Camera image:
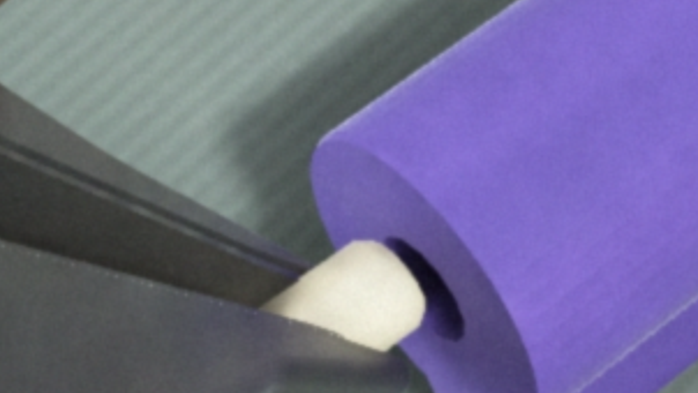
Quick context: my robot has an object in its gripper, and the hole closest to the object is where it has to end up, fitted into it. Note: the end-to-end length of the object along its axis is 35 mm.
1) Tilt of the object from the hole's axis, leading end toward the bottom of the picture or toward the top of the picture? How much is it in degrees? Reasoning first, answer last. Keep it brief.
Leading end at (401, 274)
10 mm back along its center line: (297, 348)
If it were straight, that would be at (298, 349)
The difference has a component of 2.0 px toward the top of the picture
At about 13.61 px/mm, that's 2.0 / 13.61 = 0.1 mm
Its tail end leans asin(0.1 / 10) = 1° that way, so its leading end points toward the bottom of the picture
Answer: 1 degree down
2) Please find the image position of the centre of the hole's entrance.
(422, 289)
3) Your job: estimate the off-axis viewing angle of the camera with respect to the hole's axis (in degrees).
71
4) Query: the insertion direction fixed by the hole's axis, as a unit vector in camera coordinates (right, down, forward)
[0.74, -0.60, 0.31]
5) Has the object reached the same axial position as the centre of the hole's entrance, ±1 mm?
yes
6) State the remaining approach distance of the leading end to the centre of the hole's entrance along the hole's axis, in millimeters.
0.6 mm
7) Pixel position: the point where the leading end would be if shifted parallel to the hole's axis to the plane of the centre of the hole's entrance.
(407, 270)
